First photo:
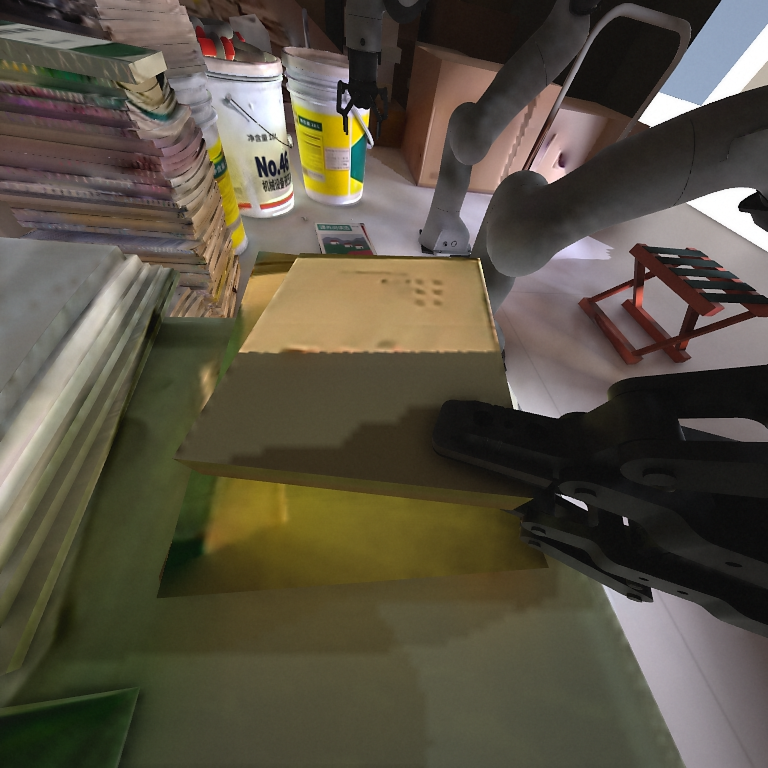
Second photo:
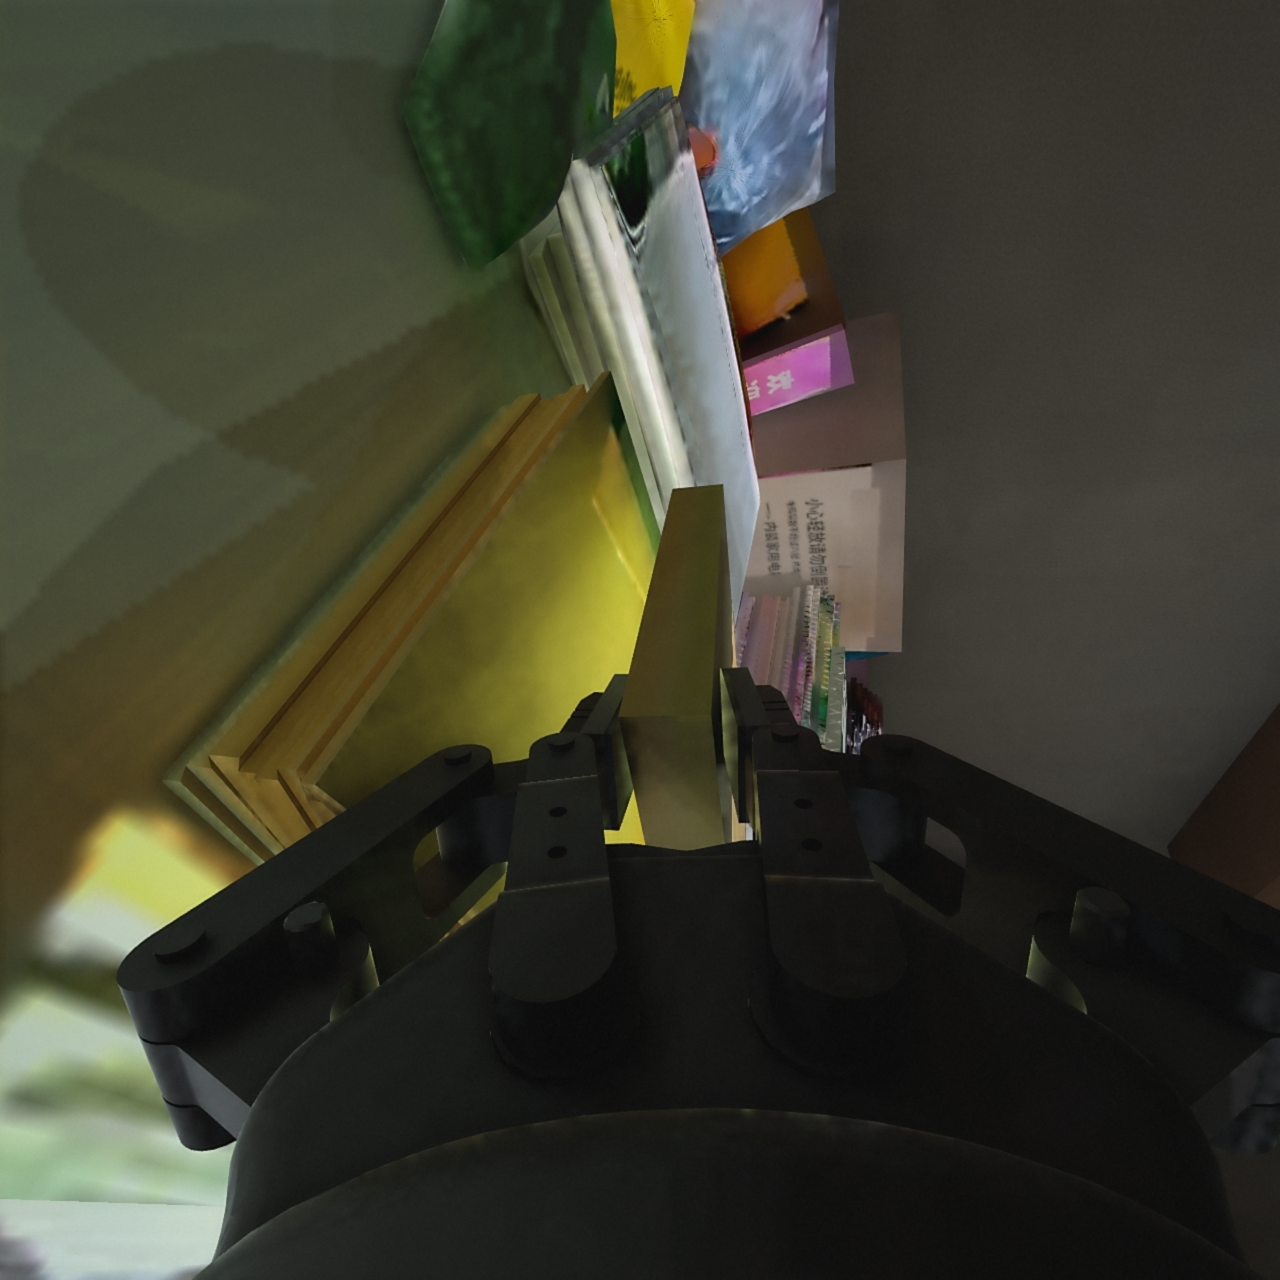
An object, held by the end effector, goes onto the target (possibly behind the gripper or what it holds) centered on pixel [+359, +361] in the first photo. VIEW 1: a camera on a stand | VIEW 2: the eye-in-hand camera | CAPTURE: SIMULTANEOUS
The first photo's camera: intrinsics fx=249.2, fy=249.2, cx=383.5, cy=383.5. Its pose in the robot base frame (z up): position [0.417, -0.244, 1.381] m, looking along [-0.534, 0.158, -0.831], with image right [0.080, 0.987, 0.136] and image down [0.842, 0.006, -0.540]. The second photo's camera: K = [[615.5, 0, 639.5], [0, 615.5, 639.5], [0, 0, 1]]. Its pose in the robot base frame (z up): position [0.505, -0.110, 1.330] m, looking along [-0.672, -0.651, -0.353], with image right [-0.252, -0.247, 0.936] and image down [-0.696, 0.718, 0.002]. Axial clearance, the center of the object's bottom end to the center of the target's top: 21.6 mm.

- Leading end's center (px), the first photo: [373, 351]
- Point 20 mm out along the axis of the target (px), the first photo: [361, 341]
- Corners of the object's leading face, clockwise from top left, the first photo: [306, 276], [472, 282], [516, 510], [196, 474]
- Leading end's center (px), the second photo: [682, 765]
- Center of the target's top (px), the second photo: [638, 759]
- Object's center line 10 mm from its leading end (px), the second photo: [710, 765]
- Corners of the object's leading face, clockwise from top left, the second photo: [672, 485], [708, 782], [693, 1072], [616, 722]
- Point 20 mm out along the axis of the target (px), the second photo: [687, 763]
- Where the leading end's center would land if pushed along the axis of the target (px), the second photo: [627, 761]
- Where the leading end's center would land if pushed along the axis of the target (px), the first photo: [370, 372]
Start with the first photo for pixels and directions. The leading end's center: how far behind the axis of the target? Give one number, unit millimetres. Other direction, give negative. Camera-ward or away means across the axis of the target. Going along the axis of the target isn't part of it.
-7.9
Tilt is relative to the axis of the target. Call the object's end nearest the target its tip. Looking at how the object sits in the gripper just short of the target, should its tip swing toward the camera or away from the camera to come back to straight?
Its tip should swing 4° away from the camera.
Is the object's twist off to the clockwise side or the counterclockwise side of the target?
clockwise
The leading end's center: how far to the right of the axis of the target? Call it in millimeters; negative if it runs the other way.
+8.1
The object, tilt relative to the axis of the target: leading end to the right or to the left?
Right
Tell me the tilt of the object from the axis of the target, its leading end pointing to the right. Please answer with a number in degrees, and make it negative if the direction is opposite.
+9
